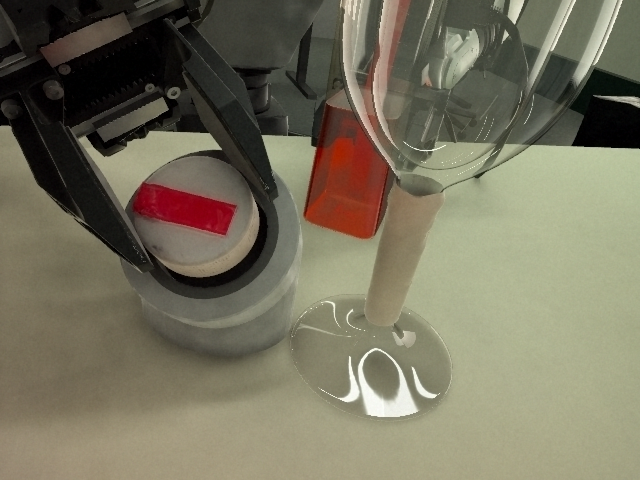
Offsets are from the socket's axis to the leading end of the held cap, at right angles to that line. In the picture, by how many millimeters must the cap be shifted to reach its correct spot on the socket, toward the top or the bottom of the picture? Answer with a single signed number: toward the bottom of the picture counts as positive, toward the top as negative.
+1.5 mm
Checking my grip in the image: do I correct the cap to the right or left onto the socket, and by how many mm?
Right, 1.1 mm
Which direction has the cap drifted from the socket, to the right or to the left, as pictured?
It has drifted to the left.
